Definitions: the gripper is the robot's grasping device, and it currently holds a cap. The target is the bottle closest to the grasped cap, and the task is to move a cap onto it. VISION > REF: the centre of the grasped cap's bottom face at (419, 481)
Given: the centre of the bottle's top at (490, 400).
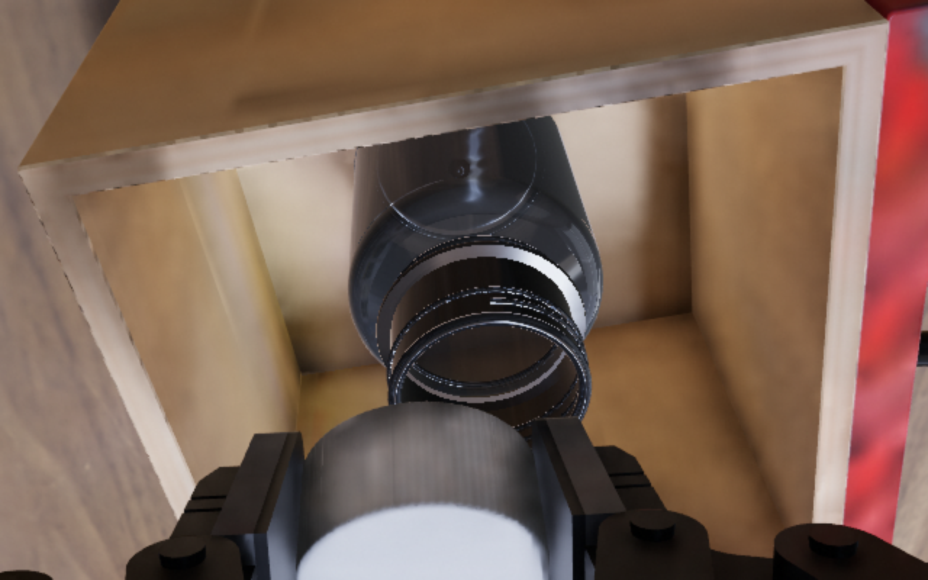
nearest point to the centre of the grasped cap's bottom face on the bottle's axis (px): (496, 438)
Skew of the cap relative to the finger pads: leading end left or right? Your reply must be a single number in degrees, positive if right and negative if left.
0
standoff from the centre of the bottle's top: 8.8 mm
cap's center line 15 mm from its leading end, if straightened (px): (423, 556)
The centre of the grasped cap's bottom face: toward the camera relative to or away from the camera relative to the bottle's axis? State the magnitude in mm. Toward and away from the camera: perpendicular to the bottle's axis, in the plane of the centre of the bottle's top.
away, 7.5 mm
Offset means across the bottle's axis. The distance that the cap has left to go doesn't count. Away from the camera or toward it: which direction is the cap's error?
Away from the camera.
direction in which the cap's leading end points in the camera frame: [-0.07, -0.66, 0.75]
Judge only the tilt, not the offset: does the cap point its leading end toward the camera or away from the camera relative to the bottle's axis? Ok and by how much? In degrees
toward, 6°
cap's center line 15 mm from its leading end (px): (423, 564)
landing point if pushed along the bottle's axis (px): (417, 442)
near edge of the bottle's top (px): (485, 316)
